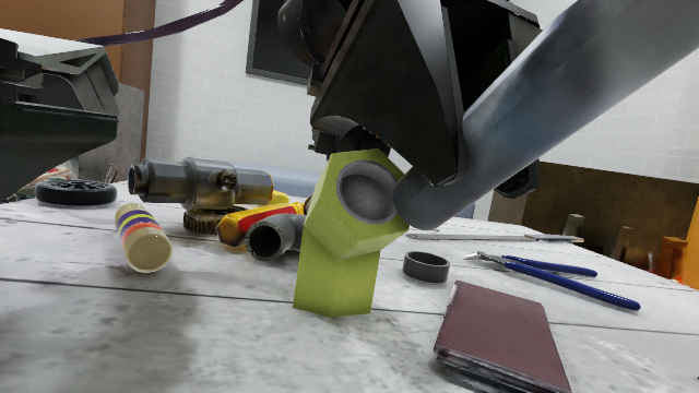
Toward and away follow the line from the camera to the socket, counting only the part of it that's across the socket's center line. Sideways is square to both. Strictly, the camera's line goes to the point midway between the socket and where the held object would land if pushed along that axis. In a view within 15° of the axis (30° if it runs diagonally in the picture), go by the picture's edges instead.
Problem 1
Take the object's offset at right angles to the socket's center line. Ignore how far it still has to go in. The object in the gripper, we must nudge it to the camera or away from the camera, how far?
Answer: To the camera, 9.5 mm.

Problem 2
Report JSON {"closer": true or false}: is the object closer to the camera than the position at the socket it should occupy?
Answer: {"closer": false}

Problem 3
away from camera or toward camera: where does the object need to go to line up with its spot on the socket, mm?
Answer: toward camera, 9.5 mm

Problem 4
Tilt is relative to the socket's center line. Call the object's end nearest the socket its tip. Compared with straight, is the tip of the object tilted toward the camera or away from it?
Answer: The tip is tilted 6.2° toward the camera.

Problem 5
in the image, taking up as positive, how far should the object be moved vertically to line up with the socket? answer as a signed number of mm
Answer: +18.6 mm
